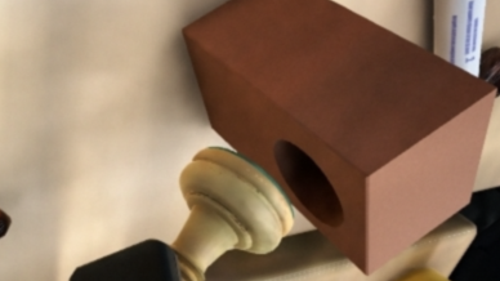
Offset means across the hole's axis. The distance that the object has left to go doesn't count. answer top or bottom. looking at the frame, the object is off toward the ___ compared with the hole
top

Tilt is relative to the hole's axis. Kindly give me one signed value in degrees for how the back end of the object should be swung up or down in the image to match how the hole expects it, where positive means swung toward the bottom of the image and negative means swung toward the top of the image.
-15°

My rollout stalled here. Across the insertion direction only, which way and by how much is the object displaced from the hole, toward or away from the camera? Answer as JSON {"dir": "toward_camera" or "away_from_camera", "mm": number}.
{"dir": "toward_camera", "mm": 18.9}

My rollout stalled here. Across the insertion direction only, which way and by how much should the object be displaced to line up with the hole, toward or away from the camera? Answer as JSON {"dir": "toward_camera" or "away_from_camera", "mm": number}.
{"dir": "away_from_camera", "mm": 18.9}

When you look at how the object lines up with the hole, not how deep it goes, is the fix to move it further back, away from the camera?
Yes

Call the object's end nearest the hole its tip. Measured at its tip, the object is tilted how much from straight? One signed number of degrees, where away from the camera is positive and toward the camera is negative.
+9°

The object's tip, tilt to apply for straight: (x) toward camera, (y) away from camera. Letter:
x

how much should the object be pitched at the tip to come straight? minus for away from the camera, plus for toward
+9°
